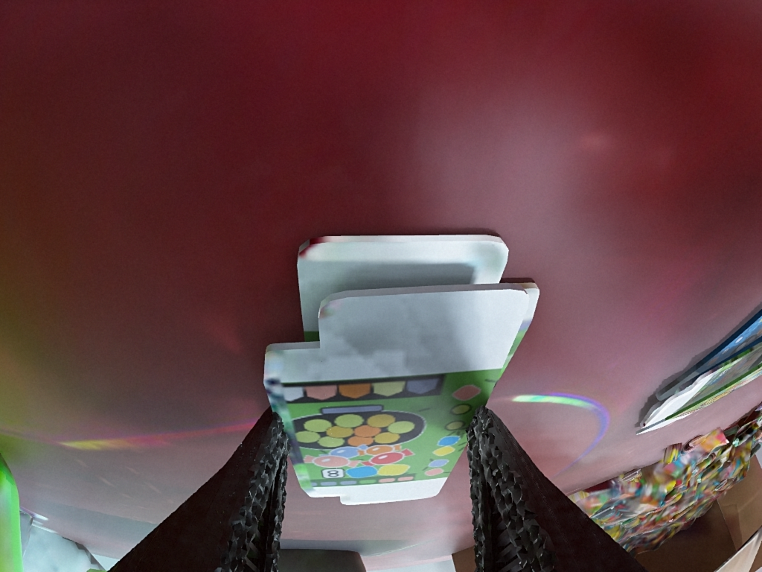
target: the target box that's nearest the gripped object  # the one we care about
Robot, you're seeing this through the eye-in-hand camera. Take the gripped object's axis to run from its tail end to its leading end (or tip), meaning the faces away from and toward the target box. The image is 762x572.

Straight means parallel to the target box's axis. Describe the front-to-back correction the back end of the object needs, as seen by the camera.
Leaning away from the camera
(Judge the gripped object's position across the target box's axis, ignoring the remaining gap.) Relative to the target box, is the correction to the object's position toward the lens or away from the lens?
Toward the lens
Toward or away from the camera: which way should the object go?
Toward the camera
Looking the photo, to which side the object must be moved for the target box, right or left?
Right
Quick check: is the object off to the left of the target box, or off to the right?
It's off to the left.
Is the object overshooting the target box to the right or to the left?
left
